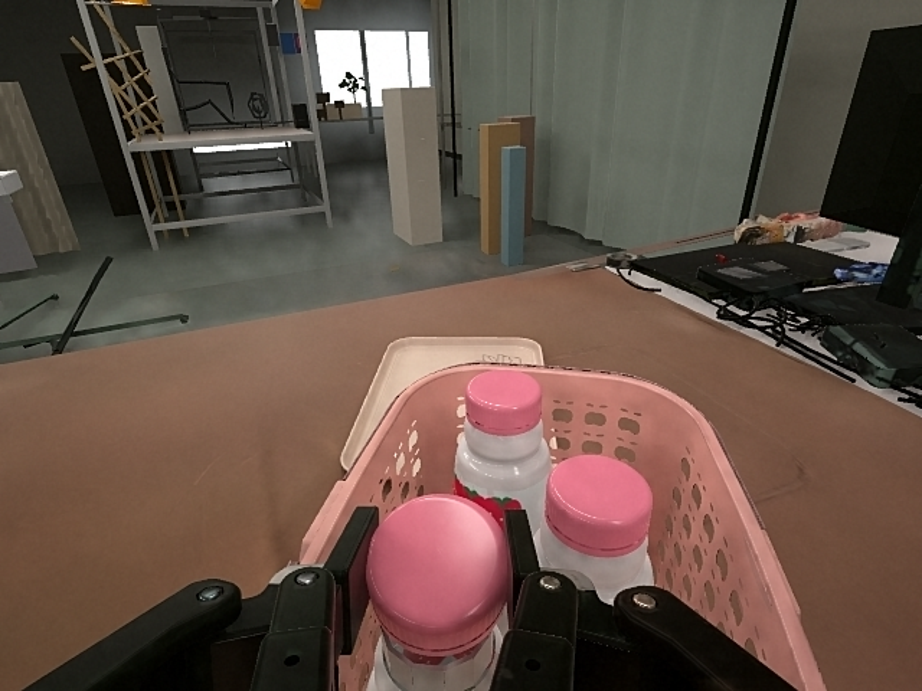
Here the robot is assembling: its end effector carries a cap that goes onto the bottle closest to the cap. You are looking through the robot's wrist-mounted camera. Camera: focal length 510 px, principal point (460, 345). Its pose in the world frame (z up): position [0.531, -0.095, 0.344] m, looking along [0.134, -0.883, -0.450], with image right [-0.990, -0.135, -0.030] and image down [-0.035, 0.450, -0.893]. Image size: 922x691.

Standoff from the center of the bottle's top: 12.1 mm
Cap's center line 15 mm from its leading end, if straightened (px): (437, 543)

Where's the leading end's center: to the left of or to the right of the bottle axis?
Right

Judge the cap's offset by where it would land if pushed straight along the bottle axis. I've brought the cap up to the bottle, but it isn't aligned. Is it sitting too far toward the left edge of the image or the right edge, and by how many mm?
The right edge, 1.5 mm
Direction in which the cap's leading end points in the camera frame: [0.01, 0.76, 0.65]

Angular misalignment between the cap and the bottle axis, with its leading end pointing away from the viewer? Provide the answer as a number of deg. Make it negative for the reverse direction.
+13.7

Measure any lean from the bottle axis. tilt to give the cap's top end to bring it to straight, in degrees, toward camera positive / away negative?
-13.7°
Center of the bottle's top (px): (436, 613)
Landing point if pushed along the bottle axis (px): (441, 607)

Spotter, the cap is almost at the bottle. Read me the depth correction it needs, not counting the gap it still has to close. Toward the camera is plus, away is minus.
+1.6 mm

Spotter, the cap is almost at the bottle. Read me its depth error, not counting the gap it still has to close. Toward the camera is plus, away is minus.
-1.6 mm

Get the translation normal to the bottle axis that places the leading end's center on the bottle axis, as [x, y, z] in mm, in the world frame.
[1.1, 1.9, 0.0]
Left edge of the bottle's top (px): (379, 619)

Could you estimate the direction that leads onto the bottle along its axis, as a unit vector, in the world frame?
[0.00, 0.00, -1.00]
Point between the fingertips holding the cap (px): (442, 536)
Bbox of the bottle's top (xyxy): [379, 566, 493, 670]
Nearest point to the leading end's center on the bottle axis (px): (434, 585)
